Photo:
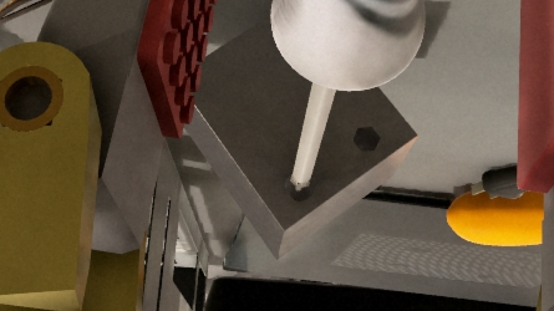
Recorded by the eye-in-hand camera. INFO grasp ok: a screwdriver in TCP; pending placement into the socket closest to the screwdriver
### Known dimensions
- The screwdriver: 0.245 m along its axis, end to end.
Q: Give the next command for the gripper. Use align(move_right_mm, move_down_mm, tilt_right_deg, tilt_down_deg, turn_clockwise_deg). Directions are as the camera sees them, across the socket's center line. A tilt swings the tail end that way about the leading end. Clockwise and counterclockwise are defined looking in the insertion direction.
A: align(0.5, -0.1, 0, 0, 0)
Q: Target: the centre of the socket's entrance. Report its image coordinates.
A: (300, 185)
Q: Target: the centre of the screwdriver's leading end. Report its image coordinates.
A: (298, 185)
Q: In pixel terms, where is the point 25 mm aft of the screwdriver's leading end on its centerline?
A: (303, 164)
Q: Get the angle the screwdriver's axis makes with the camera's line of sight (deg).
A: 15 degrees
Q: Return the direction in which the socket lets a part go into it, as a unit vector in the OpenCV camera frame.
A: [0.00, 0.44, 0.90]
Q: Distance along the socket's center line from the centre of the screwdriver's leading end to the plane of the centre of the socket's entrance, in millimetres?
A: Can't tell exactly from nearly end-on: about 0 to 23 mm. A side view would help.
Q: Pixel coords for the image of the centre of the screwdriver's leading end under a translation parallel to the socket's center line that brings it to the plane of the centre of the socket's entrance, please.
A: (298, 186)
